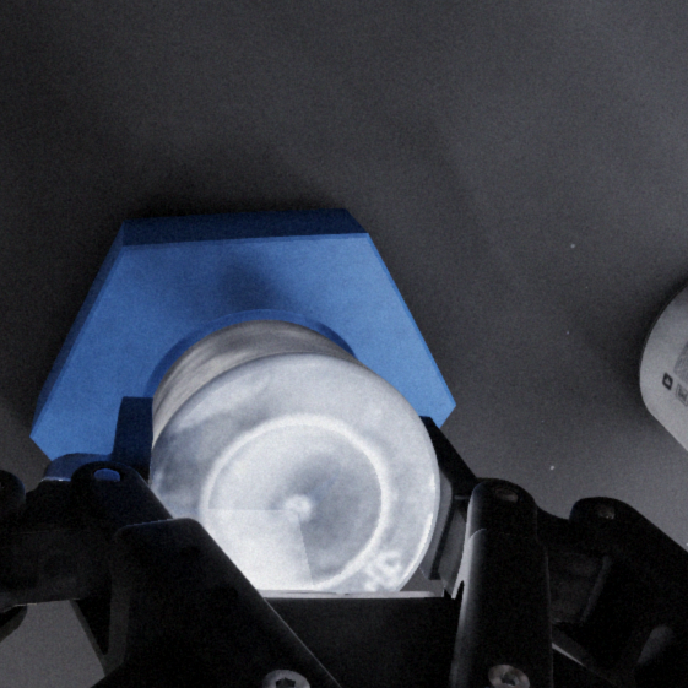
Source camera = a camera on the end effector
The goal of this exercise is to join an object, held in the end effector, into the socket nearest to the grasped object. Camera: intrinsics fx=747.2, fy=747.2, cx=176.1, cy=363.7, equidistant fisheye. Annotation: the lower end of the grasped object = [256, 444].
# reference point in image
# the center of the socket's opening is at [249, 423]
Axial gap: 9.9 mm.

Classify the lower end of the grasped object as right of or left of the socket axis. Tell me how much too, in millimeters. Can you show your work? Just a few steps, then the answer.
Leading end at [256, 444], socket at [249, 423]
Gap along the axis ≈ 9.9 mm
Pushed straight in, it lands at [251, 423]
Its miss has a component of 1.4 px right
Scale that way ≈ 3.82 px/mm
Offset = 1.4 / 3.82 = 0.4 mm
Answer: right, 0.4 mm
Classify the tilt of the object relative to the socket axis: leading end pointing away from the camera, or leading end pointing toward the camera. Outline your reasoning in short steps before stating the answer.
If it were straight, the object would be seen about 35° from end-on
It's seen about 18° from end-on
Its rear end leans 35 - 18 = 17° toward the camera, so its leading end points away from the camera
Answer: away
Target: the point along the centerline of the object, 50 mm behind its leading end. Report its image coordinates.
[287, 518]
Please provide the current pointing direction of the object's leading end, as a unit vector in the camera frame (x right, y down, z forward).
[-0.02, -0.17, 0.98]
